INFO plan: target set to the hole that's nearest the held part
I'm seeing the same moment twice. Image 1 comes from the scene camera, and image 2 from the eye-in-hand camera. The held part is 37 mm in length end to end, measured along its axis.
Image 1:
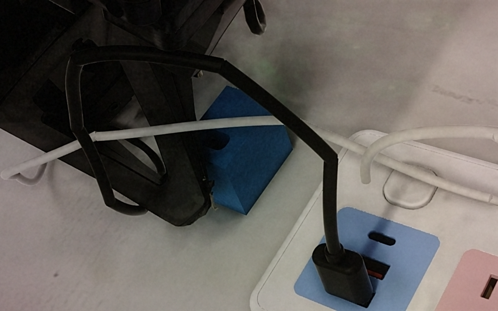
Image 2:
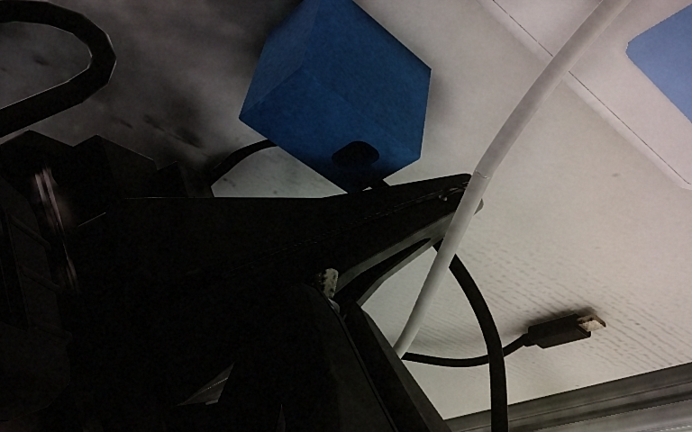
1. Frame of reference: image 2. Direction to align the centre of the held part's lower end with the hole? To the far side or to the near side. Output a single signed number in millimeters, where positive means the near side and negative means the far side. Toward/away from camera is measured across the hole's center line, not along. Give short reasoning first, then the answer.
Image 2: leading end at (322, 275), hole at (355, 157)
Image 1: leading end at (192, 73), hole at (214, 139)
Let g be the gap along the axis, d the offset away from image 2's camera, and s the offset to the right in image 2
s ≈ -1.7 mm
In image 2 it looks 23.5 mm out along the axis: 0.77 g + 0.64 d = 23.5
In image 1 it looks 2.5 mm across the axis (right is positive): -0.94 d - 0.33 s = 2.5
Solving: g = 32.2 mm, d = -2.1 mm
Answer: -2.1
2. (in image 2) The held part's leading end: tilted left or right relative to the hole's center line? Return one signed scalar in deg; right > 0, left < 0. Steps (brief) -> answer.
Leading end at (322, 275)
10 mm back along its center line: (312, 322)
If it were straight, that would be at (312, 322)
The difference has a component of 0.5 px left
At about 5.46 px/mm, that's 0.5 / 5.46 = 0.1 mm
Its rear end leans asin(0.1 / 10) = 1° that way, so its leading end points right
Answer: 1
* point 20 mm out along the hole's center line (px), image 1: (197, 102)
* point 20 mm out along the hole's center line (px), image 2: (340, 230)
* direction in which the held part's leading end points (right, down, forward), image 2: [0.17, -0.80, 0.57]
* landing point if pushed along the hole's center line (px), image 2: (348, 149)
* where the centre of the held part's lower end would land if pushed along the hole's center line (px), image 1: (220, 135)
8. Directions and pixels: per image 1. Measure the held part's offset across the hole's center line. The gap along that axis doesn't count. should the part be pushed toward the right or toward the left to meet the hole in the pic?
toward the left
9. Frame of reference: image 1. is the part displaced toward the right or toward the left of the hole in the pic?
toward the right
